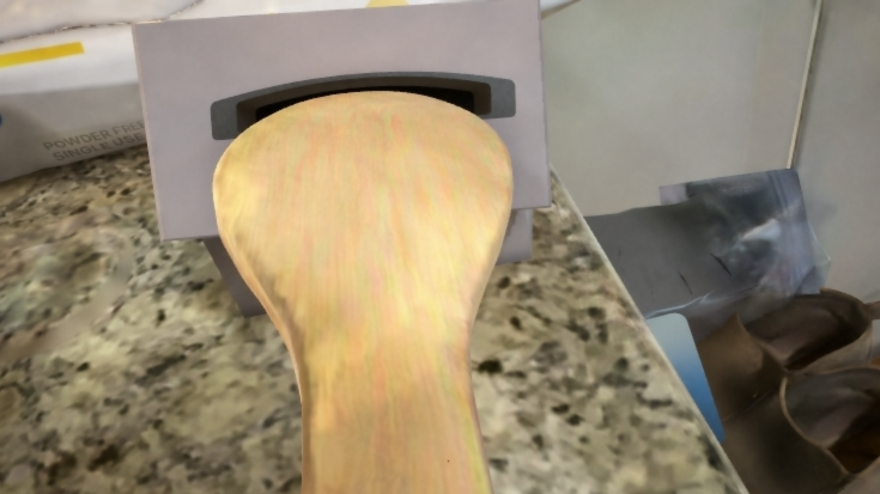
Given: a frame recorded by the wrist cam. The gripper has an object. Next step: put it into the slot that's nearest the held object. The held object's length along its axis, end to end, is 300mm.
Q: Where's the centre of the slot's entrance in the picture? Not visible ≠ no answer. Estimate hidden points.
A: [365, 101]

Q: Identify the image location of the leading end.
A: [357, 99]

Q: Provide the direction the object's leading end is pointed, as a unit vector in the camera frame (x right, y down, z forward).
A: [-0.13, -0.52, 0.84]

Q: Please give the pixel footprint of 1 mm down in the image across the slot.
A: 4.0

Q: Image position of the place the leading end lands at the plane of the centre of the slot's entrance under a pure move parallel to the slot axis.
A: [357, 100]

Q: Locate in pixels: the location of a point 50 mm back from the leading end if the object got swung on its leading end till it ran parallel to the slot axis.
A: [352, 85]

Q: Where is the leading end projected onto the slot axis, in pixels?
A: [365, 100]

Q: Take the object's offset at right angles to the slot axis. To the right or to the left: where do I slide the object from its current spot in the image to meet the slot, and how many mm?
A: To the right, 1.9 mm

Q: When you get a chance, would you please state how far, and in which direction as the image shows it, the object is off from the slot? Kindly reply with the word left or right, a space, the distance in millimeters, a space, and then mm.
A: left 1.9 mm

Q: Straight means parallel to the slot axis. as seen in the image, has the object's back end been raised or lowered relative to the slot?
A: it's been lowered.

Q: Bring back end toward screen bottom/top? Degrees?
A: Toward screen top, 23°

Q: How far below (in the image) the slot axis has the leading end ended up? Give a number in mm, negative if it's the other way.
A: -0.2
